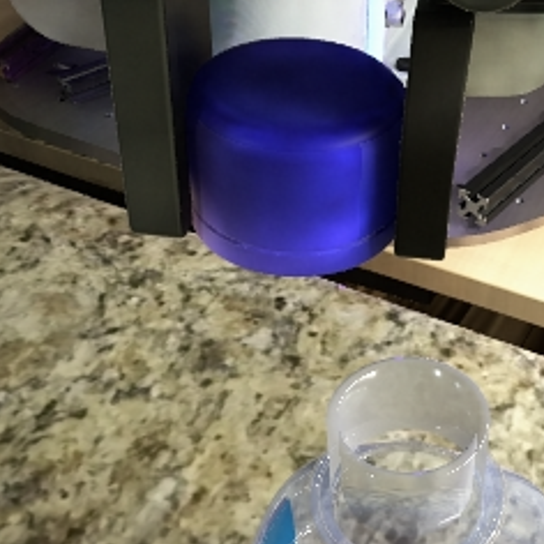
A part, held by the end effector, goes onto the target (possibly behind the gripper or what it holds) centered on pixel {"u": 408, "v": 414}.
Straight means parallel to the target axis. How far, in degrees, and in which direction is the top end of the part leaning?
3.3° to the right
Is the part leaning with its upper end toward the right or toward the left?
Its upper end is leaning toward the right.
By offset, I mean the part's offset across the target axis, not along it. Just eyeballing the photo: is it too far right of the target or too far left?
It's too far left.
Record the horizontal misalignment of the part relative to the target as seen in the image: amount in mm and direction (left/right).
15.7 mm left
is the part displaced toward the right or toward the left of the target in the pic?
toward the left
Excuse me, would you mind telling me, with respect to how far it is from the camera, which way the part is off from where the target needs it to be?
Too far from the camera
